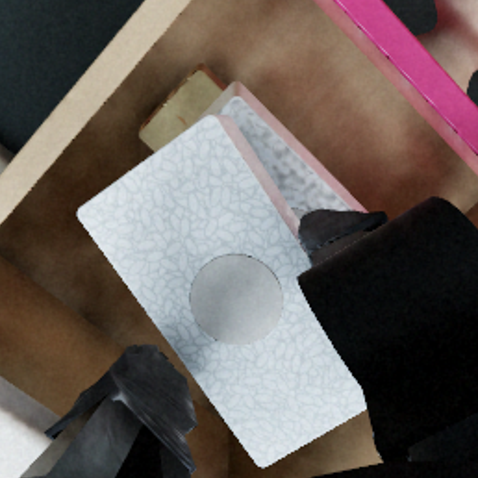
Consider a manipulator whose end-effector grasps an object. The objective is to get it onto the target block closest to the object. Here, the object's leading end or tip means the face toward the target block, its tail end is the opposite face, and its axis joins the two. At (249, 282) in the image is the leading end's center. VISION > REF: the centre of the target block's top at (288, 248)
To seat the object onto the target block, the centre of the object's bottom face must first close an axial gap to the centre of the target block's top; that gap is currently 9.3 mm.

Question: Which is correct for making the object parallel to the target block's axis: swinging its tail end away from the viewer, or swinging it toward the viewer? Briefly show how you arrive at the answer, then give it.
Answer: Leading end at (249, 282)
20 mm back along its center line: (237, 301)
If it were straight, that would be at (251, 320)
The difference has a component of 18.8 px toward the viewer
At about 4.17 px/mm, that's 18.8 / 4.17 = 4.5 mm
Its tail end leans asin(4.5 / 20) = 13° that way, so its leading end points away from the viewer
Answer: away
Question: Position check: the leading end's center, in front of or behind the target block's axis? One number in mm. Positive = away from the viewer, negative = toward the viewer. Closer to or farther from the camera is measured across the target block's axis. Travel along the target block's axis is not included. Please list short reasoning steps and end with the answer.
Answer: Leading end at (249, 282), target block at (288, 248)
Gap along the axis ≈ 9.3 mm
Pushed straight on, it lands at (248, 267)
Its miss has a component of 13.8 px away from the viewer
Scale that way ≈ 3.71 px/mm
Offset = 13.8 / 3.71 = 3.7 mm
Answer: 3.7
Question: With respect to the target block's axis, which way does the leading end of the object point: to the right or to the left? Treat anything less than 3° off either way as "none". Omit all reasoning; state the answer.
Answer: right
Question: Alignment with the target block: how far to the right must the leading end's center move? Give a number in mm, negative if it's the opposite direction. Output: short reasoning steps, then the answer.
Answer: Leading end at (249, 282), target block at (288, 248)
Gap along the axis ≈ 9.3 mm
Pushed straight on, it lands at (248, 267)
Its miss has a component of 41.6 px to the left
Scale that way ≈ 4.0 px/mm
Offset = 41.6 / 4.0 = 10.4 mm
Answer: 10.4
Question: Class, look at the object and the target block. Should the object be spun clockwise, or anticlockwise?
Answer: anticlockwise
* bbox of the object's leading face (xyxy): [103, 112, 391, 434]
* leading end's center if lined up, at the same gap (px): (290, 263)
